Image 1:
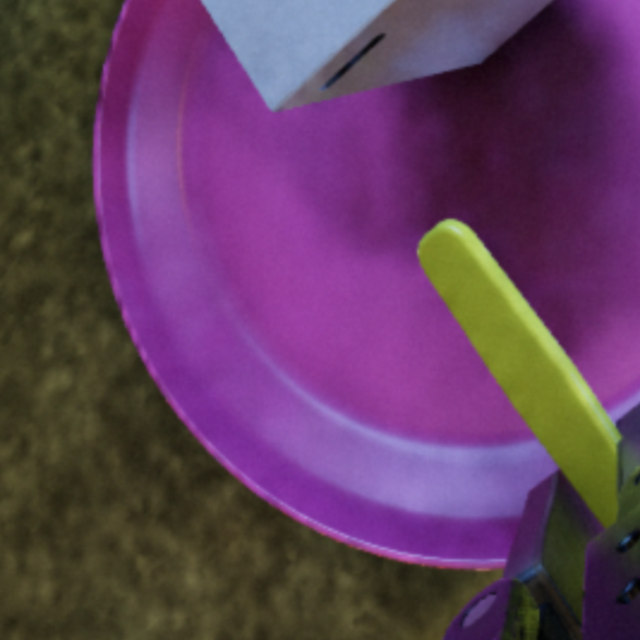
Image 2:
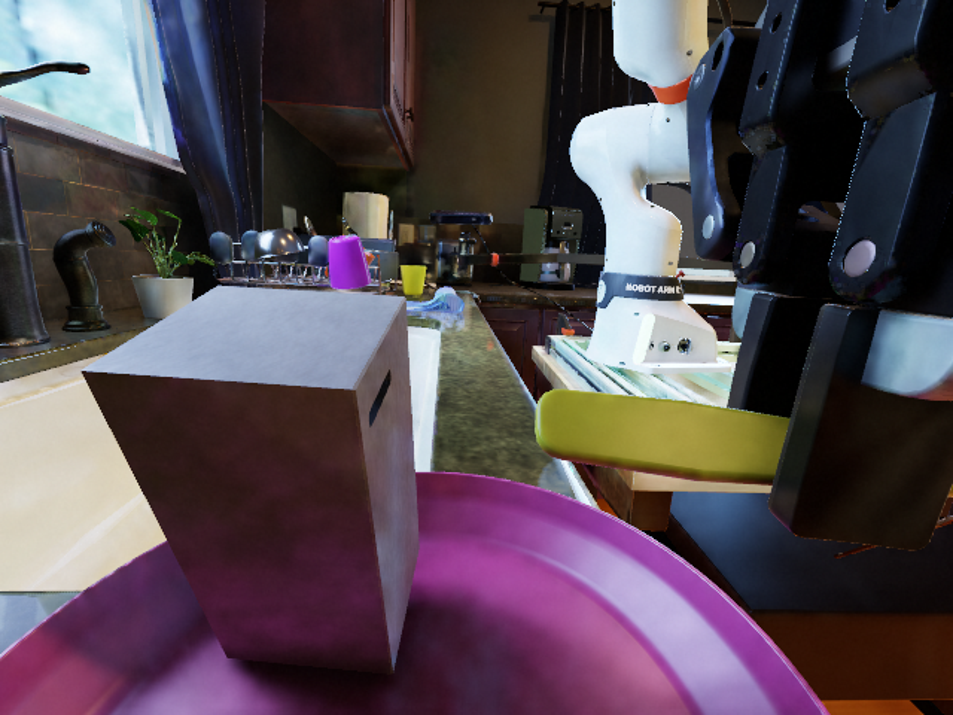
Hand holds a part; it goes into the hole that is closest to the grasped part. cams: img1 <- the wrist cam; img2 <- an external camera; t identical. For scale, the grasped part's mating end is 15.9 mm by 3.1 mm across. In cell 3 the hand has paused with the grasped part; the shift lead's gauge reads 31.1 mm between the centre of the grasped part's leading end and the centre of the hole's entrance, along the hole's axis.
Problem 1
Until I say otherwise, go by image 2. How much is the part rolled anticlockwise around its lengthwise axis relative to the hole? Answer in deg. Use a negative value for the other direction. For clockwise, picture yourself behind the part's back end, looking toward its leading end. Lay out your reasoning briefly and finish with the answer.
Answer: Across its leading end, its midline runs from x=534, y=447 to x=536, y=394
Matched to the hole, that would run from x=536, y=439 to x=534, y=401
So it's rolled about 23° anticlockwise
Final answer: 23

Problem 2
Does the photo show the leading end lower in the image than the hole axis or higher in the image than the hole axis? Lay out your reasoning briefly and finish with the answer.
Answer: Leading end at x=535, y=419, hole at x=380, y=396
Gap along the axis ≈ 31.1 mm
Pushed straight in, it lands at x=373, y=407
Its miss has a component of 12.1 px toward the bottom of the picture
Scale that way ≈ 5.09 px/mm
Offset = 12.1 / 5.09 = 2.4 mm
Final answer: lower

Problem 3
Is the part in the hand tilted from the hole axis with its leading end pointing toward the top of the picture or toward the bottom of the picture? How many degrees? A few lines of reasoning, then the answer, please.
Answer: Leading end at x=535, y=419
30 mm back along its center line: x=695, y=440
If it were straight, that would be at x=697, y=431
The difference has a component of 9.6 px toward the bottom of the picture
At about 5.42 px/mm, that's 9.6 / 5.42 = 1.8 mm
Its back end leans asin(1.8 / 30) = 3° that way, so its leading end points toward the top of the picture
Final answer: up, 3°

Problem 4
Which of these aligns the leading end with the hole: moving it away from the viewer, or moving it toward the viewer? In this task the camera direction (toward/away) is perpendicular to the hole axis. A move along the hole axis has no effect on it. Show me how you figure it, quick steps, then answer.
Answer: Image 2: leading end at x=535, y=419, hole at x=380, y=396
Image 1: leading end at x=432, y=228, hole at x=352, y=62
Let g be the gap along the axis, d the offset away from image 2's camera, and s the offset downward in image 2
s ≈ 2.4 mm
In image 2 it looks 28.9 mm out along the axis: 0.97 g + 0.25 d = 28.9
In image 1 it looks -4.8 mm across the axis (right is positive): 0.98 d - 0.17 s = -4.8
Solving: g = 30.9 mm, d = -4.5 mm
Final answer: away

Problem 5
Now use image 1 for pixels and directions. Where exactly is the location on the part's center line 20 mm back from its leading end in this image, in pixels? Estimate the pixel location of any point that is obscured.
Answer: x=506, y=335

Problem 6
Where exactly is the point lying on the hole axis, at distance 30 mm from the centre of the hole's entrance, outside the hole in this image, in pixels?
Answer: x=450, y=205

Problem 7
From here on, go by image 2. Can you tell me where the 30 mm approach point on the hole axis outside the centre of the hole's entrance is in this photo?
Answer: x=528, y=406

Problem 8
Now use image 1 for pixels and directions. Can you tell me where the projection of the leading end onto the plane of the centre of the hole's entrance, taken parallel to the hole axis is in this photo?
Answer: x=331, y=79

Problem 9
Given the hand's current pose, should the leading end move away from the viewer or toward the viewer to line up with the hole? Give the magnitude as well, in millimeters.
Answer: toward, 1.6 mm
